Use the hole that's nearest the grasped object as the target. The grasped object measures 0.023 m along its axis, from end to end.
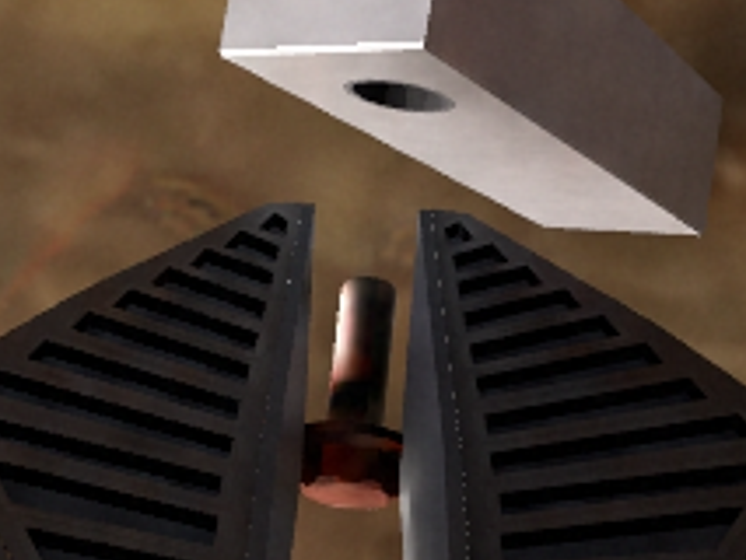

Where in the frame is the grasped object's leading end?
(370, 285)

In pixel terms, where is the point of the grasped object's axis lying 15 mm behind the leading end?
(358, 423)

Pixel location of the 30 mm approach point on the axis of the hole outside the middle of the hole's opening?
(349, 399)

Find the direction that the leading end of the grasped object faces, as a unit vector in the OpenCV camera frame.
[0.11, -0.89, 0.43]

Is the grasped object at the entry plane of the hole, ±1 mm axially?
No

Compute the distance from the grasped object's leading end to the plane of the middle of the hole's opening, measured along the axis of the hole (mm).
18.0 mm

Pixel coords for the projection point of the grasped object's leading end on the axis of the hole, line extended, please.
(369, 276)

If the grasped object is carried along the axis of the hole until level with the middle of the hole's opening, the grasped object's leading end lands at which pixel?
(397, 117)

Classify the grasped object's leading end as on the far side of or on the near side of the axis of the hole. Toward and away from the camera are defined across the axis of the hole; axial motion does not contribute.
Far side

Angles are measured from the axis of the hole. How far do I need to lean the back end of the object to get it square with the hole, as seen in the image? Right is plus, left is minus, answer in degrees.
-4.2°

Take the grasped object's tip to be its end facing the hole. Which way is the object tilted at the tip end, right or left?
Left

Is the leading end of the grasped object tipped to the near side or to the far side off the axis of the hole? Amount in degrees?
Far side, 19.1°

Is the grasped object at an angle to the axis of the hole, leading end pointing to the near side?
No
